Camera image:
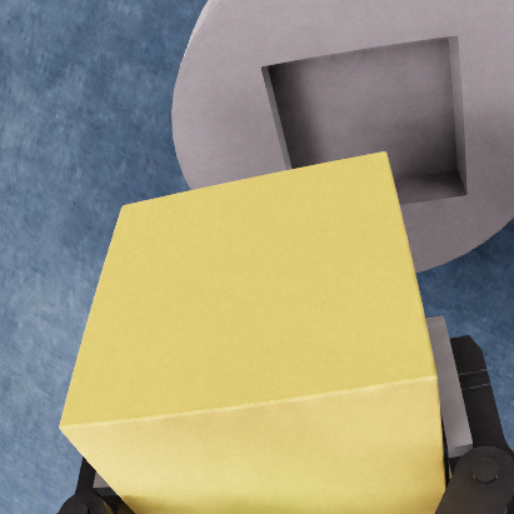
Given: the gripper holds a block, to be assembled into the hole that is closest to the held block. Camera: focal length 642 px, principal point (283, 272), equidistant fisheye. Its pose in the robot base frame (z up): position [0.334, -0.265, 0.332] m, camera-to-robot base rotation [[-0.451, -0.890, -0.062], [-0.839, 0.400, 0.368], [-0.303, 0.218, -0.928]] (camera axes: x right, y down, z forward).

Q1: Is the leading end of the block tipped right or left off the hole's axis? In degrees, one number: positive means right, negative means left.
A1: 0

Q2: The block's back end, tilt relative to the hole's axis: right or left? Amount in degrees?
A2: 0°

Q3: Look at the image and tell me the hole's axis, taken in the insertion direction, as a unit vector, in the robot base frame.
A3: [0.55, 0.00, -0.83]

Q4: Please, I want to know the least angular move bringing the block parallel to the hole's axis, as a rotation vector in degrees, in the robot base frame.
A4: [0, 0, 0]

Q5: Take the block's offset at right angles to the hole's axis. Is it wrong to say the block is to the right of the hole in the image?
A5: Yes

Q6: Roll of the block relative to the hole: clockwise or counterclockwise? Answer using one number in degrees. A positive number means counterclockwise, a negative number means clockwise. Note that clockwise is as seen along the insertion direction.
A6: +2

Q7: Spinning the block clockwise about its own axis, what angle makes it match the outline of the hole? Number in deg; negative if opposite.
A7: +2

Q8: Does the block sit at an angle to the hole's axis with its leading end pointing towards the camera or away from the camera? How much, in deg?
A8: 0°

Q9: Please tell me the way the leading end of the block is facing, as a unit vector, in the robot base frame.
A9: [0.56, 0.00, -0.83]

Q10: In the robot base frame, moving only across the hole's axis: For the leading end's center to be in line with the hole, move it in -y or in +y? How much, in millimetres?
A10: 30 mm -y

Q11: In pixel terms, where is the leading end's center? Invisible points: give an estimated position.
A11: (281, 276)

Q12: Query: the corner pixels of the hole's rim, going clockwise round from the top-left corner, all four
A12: (260, 66), (457, 35), (467, 195), (298, 221)

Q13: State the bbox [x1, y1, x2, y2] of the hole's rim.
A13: [260, 35, 467, 221]

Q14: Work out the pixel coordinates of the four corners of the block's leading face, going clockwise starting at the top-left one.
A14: (121, 204), (386, 150), (414, 336), (204, 369)

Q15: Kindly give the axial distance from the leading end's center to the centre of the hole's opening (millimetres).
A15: 76

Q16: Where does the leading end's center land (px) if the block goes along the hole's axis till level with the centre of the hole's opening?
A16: (283, 139)

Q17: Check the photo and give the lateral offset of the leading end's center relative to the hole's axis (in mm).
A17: 34
